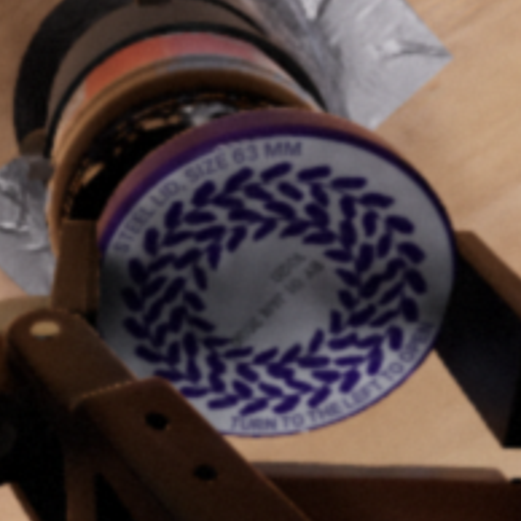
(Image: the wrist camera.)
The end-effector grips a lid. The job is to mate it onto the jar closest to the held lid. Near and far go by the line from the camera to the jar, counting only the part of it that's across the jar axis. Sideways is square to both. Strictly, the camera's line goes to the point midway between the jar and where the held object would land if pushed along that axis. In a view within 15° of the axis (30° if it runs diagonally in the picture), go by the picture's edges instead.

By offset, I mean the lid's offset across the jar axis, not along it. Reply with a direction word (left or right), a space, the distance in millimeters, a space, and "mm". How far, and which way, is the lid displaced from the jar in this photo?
right 7.9 mm
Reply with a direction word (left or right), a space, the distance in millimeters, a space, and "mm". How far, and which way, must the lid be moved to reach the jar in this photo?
left 7.9 mm
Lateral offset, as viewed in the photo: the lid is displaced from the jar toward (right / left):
Right
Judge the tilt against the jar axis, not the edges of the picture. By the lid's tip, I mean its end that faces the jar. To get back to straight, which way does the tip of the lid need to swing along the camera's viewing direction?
Away from the camera
